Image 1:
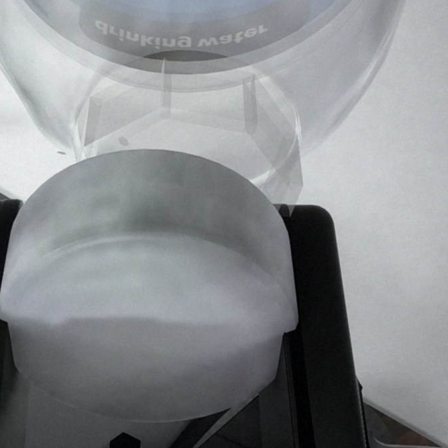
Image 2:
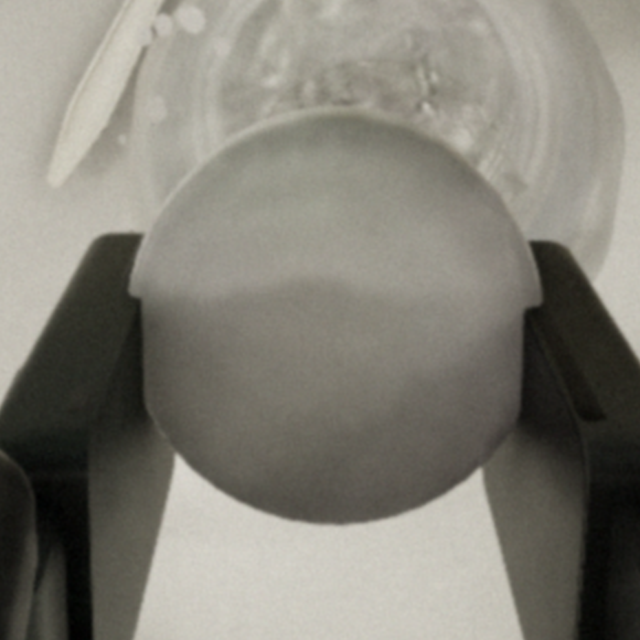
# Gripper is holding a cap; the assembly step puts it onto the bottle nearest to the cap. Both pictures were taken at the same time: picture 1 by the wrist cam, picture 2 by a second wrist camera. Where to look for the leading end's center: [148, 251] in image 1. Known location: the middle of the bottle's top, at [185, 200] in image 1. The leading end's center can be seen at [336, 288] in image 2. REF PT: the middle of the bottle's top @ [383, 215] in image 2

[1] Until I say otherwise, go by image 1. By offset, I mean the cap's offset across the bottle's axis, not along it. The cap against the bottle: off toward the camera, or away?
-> away
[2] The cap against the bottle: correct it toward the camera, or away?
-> toward the camera
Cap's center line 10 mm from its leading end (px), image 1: [146, 323]
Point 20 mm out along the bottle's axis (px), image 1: [184, 351]
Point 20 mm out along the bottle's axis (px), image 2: [389, 265]
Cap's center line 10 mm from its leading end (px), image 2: [334, 320]
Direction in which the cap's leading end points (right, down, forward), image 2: [0.00, -0.09, 1.00]
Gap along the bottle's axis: 2.0 mm
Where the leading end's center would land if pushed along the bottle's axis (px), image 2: [336, 283]
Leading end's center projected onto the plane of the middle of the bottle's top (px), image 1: [149, 237]
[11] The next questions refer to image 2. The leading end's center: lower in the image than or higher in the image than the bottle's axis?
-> Lower
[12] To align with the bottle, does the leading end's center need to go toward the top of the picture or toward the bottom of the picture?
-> Up
